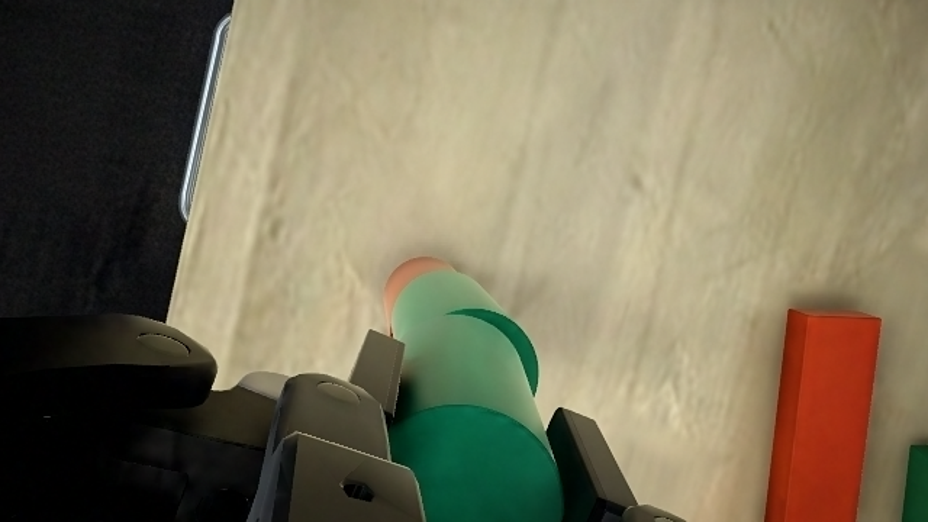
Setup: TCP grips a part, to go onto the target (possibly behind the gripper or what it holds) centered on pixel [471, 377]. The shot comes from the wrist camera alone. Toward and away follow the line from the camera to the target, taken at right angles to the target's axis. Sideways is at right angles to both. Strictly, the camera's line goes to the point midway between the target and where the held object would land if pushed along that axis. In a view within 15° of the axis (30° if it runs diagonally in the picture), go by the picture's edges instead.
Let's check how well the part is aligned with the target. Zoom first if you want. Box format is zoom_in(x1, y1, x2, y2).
zoom_in(320, 222, 620, 522)
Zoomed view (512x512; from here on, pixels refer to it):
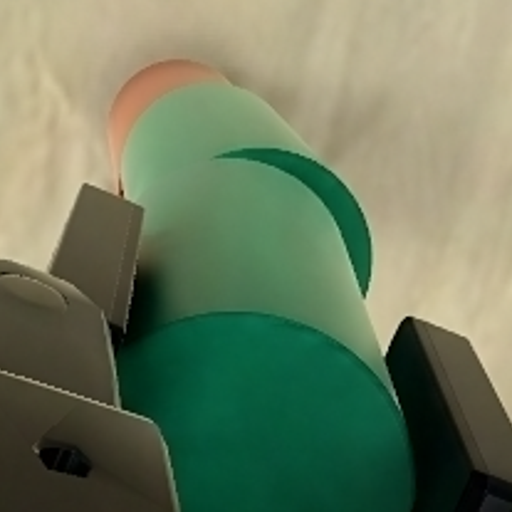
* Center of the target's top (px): (258, 264)
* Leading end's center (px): (228, 274)
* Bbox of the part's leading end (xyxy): [108, 157, 347, 388]
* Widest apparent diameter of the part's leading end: 239 px
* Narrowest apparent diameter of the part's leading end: 230 px
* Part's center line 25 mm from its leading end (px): (230, 343)
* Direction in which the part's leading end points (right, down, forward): [-0.02, -0.14, 0.99]
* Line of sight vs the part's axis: 17°
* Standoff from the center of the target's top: 2 mm
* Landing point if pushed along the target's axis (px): (226, 270)
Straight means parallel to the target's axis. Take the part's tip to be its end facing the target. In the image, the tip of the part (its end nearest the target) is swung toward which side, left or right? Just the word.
right
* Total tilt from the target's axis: 6°
